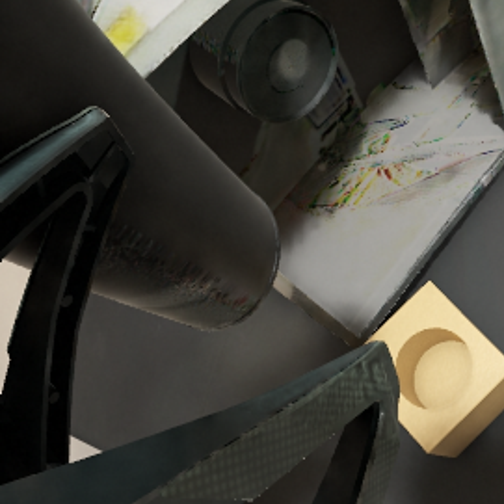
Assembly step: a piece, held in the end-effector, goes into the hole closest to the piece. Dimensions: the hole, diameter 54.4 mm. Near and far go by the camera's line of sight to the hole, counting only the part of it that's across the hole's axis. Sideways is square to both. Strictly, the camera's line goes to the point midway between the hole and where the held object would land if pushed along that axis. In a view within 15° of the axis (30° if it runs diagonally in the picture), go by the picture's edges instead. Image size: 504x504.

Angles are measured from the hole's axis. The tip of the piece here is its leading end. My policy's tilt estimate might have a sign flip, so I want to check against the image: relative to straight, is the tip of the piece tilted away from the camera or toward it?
The tip is tilted away from the camera.

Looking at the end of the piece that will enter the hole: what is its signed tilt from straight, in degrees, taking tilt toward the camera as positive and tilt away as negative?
-17°

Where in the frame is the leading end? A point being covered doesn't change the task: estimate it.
(216, 256)

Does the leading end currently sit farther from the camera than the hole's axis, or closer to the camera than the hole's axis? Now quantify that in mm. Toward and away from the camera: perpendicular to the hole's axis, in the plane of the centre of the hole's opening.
Farther, 12.4 mm

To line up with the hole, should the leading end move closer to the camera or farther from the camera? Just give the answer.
Closer

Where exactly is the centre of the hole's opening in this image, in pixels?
(432, 367)

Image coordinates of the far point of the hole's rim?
(399, 349)

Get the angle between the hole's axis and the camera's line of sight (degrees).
23°

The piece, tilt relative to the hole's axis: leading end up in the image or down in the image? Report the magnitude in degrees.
Up, 2°

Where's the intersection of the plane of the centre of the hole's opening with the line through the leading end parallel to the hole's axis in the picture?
(409, 374)

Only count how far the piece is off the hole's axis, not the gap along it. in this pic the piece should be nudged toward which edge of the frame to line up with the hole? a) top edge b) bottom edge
a

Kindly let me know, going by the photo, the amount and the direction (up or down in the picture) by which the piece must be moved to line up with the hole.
Up, 11.2 mm

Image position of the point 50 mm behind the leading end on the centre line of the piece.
(139, 211)
